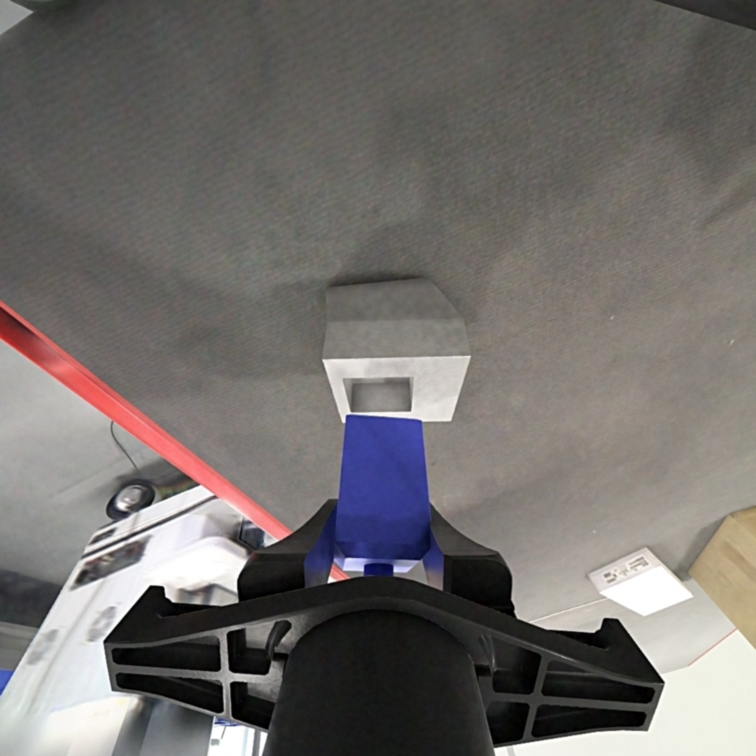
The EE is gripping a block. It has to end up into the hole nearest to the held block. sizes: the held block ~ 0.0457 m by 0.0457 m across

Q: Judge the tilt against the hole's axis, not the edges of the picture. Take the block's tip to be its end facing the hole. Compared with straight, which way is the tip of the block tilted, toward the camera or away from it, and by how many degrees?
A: Away from the camera, 5°
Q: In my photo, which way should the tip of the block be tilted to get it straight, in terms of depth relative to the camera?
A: Toward the camera
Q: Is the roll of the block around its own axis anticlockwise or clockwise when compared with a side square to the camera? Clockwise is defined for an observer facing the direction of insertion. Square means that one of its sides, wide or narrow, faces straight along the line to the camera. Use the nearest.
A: clockwise
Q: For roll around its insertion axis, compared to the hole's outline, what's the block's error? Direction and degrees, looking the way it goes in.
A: Clockwise 10°
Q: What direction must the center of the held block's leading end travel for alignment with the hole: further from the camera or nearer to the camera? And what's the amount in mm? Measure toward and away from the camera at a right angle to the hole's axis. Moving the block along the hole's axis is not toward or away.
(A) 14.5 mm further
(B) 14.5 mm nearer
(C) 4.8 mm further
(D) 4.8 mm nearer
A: C
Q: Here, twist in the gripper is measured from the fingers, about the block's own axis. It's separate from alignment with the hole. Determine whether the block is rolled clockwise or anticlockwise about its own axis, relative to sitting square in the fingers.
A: clockwise
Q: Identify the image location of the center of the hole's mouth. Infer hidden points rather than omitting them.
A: (379, 396)
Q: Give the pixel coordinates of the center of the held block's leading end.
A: (379, 433)
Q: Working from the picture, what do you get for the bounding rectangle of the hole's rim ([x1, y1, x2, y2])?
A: [342, 376, 414, 412]
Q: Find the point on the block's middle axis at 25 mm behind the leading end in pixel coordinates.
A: (379, 470)
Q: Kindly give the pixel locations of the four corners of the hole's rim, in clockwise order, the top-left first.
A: (342, 378), (414, 376), (411, 411), (350, 412)
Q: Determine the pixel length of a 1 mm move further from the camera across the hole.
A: 0.7
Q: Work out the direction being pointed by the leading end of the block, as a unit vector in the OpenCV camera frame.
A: [0.01, -0.77, 0.64]
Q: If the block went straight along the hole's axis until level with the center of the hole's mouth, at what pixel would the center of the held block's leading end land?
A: (380, 392)
